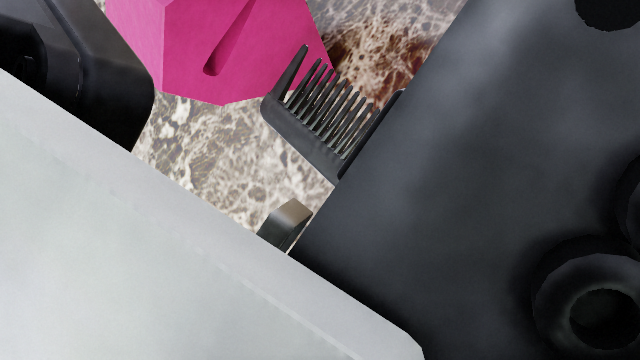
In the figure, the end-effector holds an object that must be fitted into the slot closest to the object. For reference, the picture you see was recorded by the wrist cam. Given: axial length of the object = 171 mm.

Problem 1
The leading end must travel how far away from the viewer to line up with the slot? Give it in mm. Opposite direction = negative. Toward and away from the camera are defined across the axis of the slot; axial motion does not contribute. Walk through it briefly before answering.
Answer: Leading end at [281, 78], slot at [231, 35]
Gap along the axis ≈ 21.0 mm
Pushed straight in, it lands at [239, 42]
Its miss has a component of 9.9 px away from the viewer
Scale that way ≈ 2.2 px/mm
Offset = 9.9 / 2.2 = 4.5 mm
Answer: -4.5
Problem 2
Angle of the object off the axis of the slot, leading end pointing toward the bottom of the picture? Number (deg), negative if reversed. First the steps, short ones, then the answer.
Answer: Leading end at [281, 78]
20 mm back along its center line: [325, 117]
If it were straight, that would be at [325, 116]
The difference has a component of 0.6 px toward the bottom of the picture
At about 3.55 px/mm, that's 0.6 / 3.55 = 0.2 mm
Its tail end leans asin(0.2 / 20) = 1° that way, so its leading end points toward the top of the picture
Answer: -1
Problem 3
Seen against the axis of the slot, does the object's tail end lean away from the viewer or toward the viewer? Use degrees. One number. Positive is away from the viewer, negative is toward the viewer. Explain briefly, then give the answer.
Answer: Leading end at [281, 78]
20 mm back along its center line: [325, 117]
If it were straight, that would be at [325, 116]
The difference has a component of 0.6 px away from the viewer
At about 1.73 px/mm, that's 0.6 / 1.73 = 0.3 mm
Its tail end leans asin(0.3 / 20) = 1° that way, so its leading end points toward the viewer
Answer: +1
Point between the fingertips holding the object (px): [494, 273]
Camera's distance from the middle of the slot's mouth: 17.6 cm
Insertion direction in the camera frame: [-0.66, -0.62, 0.43]
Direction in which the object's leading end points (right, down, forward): [-0.66, -0.63, 0.41]
